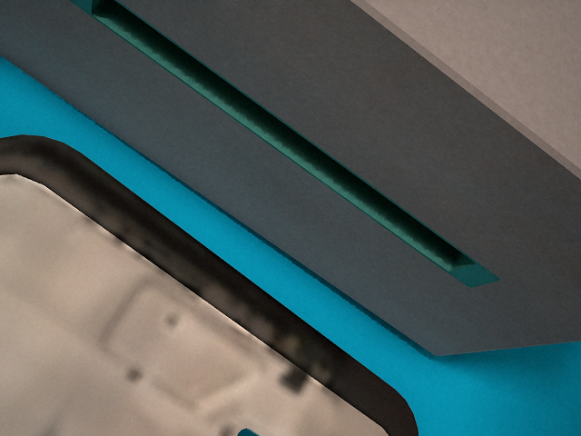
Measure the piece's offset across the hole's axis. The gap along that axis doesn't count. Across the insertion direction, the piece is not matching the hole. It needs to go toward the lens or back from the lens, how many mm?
Back from the lens, 4.7 mm.
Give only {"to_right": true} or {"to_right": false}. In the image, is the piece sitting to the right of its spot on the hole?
{"to_right": true}
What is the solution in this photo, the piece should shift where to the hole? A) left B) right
A
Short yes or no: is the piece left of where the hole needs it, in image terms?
No
